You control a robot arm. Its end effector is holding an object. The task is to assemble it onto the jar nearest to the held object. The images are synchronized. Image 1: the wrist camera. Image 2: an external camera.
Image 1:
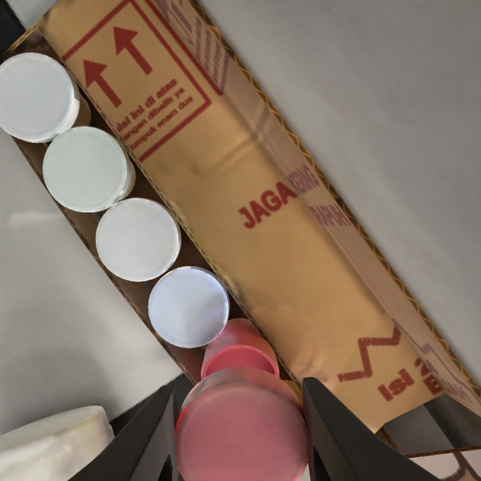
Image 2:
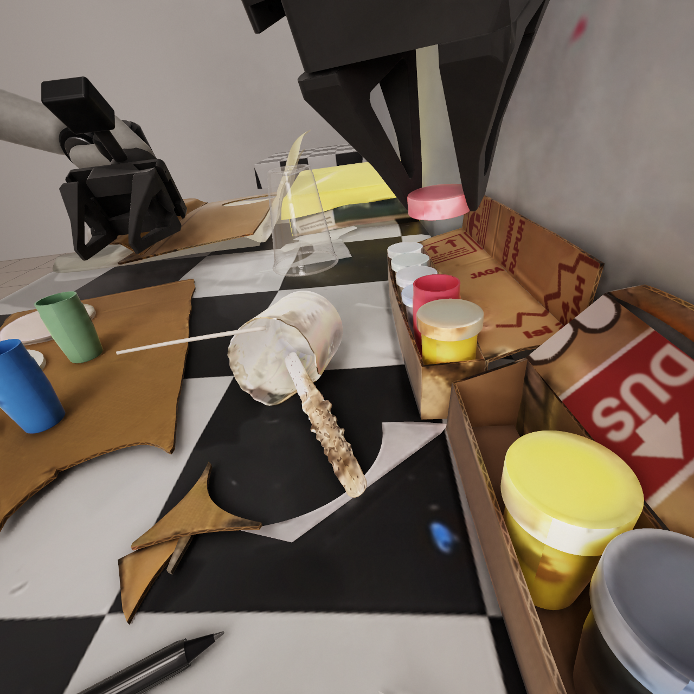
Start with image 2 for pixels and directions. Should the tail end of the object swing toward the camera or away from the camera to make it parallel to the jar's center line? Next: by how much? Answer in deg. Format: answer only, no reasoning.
Away, 3°
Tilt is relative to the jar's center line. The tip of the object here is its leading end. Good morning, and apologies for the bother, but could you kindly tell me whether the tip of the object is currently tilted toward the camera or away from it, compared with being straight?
Away
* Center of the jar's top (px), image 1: (240, 384)
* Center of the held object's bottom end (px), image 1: (241, 427)
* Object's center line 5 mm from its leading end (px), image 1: (241, 438)
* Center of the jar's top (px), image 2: (436, 282)
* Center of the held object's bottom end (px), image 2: (439, 210)
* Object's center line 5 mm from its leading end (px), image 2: (439, 200)
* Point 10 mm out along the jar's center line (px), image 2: (436, 265)
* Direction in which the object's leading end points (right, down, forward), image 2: [0.15, 0.81, 0.56]
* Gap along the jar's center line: 37 mm
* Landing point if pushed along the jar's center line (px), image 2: (438, 281)
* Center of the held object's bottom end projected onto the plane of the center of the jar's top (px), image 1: (240, 376)
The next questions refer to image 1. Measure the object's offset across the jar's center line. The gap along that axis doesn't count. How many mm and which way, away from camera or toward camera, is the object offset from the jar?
2 mm toward the camera.
